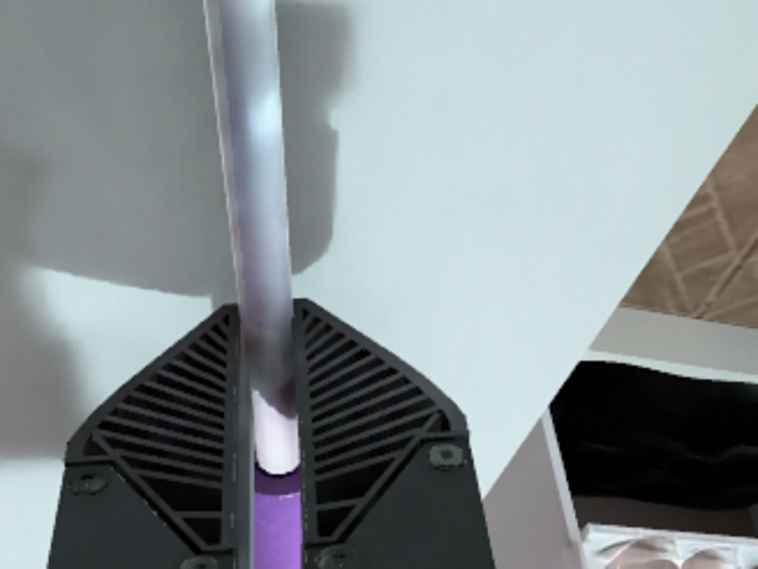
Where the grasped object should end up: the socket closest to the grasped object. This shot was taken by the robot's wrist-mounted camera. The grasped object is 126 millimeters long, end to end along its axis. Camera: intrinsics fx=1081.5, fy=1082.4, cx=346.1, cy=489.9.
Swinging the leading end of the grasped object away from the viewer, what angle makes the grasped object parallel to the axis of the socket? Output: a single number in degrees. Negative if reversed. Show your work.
If it were straight, the grasped object would be seen about 37° from end-on
It's seen about 36° from end-on
Its rear end leans 37 - 36 = 1° toward the viewer, so its leading end points away from the viewer
Answer: -1
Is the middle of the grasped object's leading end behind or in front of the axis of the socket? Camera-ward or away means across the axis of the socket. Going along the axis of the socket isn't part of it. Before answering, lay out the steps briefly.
Leading end at [279, 461], socket at [279, 454]
Gap along the axis ≈ 0.8 mm
Pushed straight in, it lands at [280, 464]
Its miss has a component of 10.2 px toward the viewer
Scale that way ≈ 3.94 px/mm
Offset = 10.2 / 3.94 = 2.6 mm
Answer: in front
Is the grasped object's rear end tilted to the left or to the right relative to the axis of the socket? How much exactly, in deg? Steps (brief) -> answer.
Leading end at [279, 461]
50 mm back along its center line: [264, 283]
If it were straight, that would be at [260, 281]
The difference has a component of 3.3 px to the right
At about 6.08 px/mm, that's 3.3 / 6.08 = 0.5 mm
Its rear end leans asin(0.5 / 50) = 1° that way, so its leading end points to the left
Answer: right, 1°
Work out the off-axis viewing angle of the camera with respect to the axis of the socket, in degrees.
37°
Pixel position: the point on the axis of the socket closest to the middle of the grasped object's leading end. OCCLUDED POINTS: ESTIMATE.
[278, 451]
